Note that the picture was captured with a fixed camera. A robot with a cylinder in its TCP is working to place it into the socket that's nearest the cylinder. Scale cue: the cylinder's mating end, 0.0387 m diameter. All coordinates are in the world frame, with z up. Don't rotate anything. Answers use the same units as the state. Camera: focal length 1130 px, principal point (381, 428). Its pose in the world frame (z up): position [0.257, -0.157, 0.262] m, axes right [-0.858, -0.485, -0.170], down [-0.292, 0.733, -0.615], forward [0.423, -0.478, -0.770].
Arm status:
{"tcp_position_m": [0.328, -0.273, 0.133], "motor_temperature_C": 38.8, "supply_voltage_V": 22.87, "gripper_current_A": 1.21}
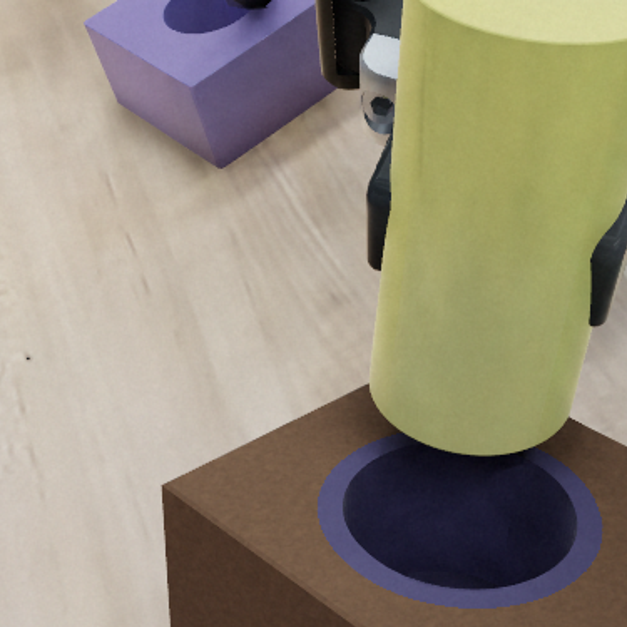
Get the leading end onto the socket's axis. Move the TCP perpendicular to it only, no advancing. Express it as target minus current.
[-0.010, 0.020, 0.008]

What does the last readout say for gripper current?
1.21 A

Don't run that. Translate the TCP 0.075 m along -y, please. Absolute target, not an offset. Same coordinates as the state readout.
[0.328, -0.348, 0.133]
